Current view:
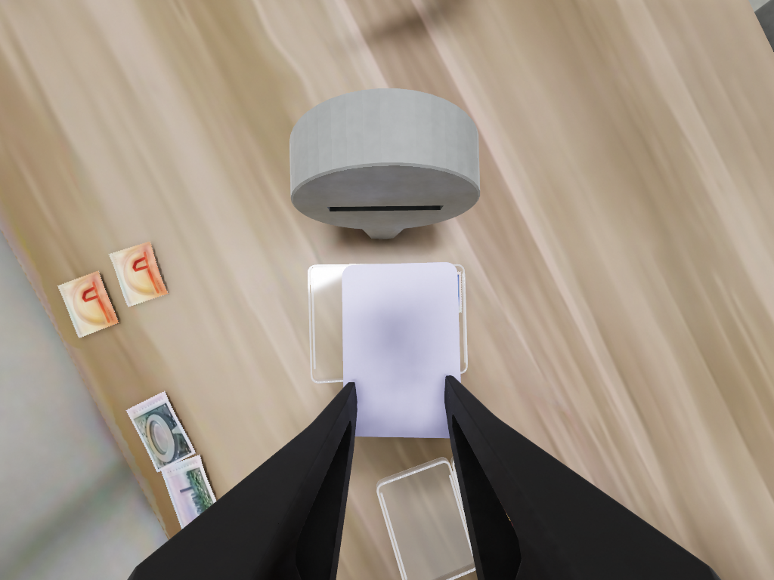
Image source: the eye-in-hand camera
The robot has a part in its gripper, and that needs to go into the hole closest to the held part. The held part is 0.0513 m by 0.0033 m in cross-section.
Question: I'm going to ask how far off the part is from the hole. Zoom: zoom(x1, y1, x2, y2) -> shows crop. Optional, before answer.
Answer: zoom(310, 80, 680, 450)
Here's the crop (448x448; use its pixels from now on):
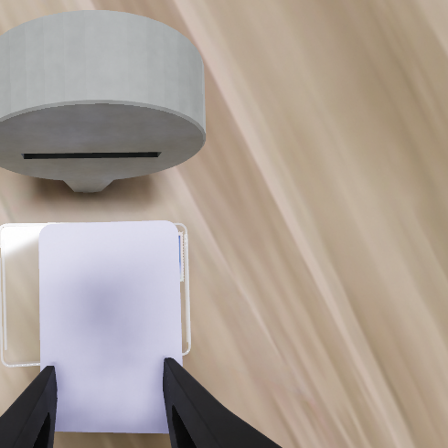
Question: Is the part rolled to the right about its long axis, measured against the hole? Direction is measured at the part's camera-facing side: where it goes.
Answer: no
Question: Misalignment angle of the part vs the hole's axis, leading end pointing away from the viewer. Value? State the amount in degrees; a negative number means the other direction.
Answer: 1.9
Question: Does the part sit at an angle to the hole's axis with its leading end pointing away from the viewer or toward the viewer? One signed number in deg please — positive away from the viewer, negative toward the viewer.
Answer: 1.9
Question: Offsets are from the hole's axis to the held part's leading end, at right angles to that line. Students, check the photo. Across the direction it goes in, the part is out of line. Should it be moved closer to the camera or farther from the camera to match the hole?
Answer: Farther
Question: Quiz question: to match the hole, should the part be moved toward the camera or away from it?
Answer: Away from it
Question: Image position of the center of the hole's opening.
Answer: x=91, y=155
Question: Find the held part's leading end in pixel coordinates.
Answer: x=107, y=222
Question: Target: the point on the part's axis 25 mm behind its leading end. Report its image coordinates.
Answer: x=108, y=289
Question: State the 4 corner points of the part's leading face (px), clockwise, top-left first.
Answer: x=42, y=224, x=173, y=220, x=172, y=221, x=44, y=225
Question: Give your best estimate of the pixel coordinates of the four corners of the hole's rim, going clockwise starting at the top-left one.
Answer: x=20, y=153, x=161, y=151, x=157, y=157, x=24, y=159
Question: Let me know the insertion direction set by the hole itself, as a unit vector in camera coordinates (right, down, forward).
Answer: [-0.03, -1.00, 0.01]
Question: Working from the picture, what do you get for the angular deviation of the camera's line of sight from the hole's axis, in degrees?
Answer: 72.0
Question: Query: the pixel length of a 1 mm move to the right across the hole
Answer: 2.5
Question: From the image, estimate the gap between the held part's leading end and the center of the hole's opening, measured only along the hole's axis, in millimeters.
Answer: 27.6
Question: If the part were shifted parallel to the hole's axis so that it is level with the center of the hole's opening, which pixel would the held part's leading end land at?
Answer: x=105, y=148
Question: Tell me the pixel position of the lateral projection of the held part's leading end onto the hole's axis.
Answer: x=93, y=225
